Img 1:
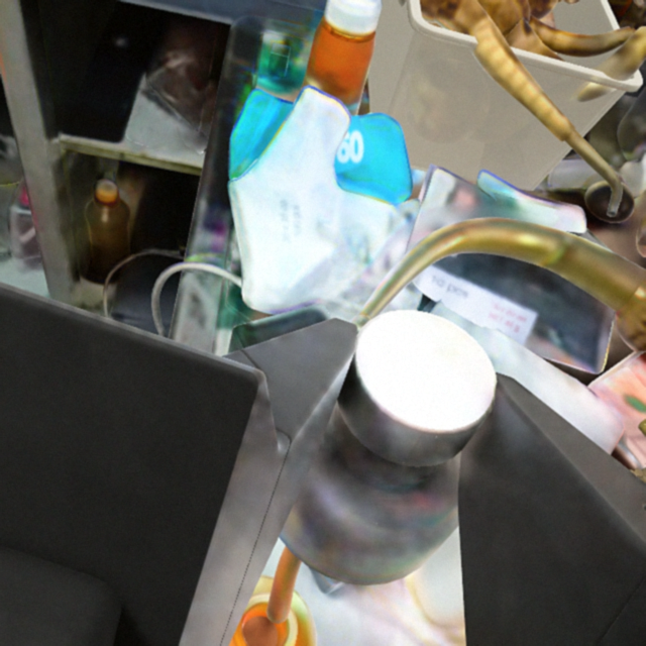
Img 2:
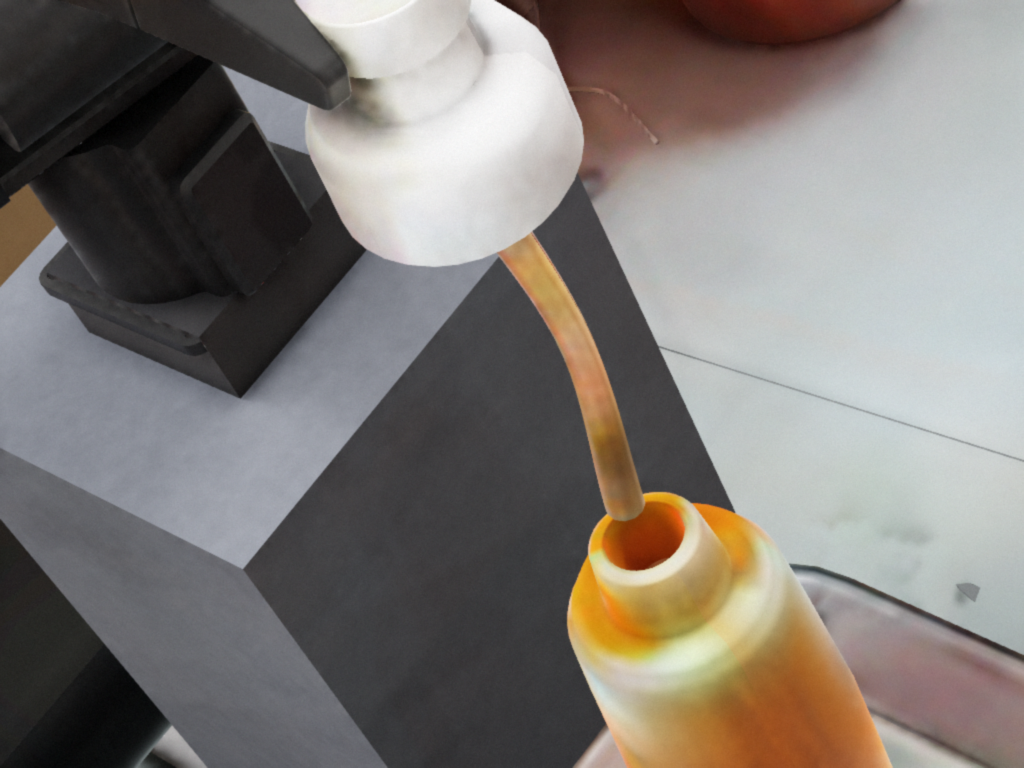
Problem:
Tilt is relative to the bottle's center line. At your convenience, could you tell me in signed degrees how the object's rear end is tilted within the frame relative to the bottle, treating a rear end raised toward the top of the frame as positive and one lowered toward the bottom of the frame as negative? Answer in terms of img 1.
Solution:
+4°
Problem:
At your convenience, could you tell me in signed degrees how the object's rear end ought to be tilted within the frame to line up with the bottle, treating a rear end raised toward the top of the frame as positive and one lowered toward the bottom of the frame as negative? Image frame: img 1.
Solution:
-4°
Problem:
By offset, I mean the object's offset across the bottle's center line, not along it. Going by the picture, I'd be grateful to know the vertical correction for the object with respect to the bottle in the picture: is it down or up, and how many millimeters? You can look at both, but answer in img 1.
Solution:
Down, 2.0 mm
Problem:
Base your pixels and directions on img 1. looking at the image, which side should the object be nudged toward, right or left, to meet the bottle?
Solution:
left
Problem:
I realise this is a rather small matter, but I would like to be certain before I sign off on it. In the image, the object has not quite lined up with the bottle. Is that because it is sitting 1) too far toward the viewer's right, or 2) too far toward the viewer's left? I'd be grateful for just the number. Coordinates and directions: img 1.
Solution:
1
